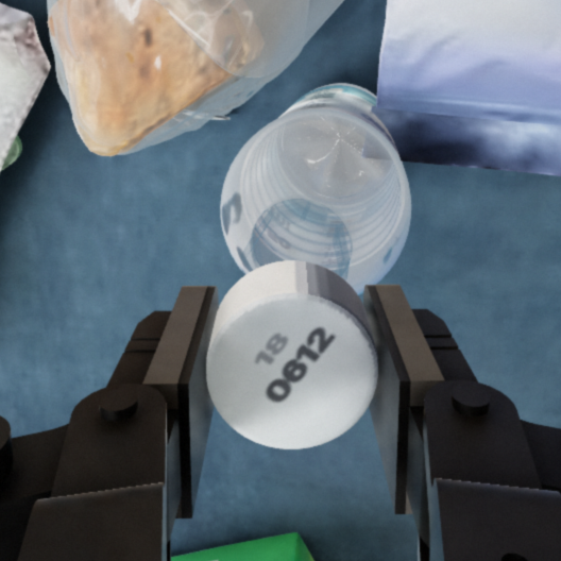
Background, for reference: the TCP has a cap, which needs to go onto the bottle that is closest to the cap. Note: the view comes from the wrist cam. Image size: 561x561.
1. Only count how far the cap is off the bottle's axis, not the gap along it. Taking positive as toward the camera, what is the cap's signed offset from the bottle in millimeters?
-3 mm
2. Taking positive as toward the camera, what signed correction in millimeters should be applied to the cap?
+3 mm
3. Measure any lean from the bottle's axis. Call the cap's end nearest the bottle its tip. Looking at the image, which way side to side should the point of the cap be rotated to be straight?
Right
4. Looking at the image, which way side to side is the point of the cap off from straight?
Left
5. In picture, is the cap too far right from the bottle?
Yes
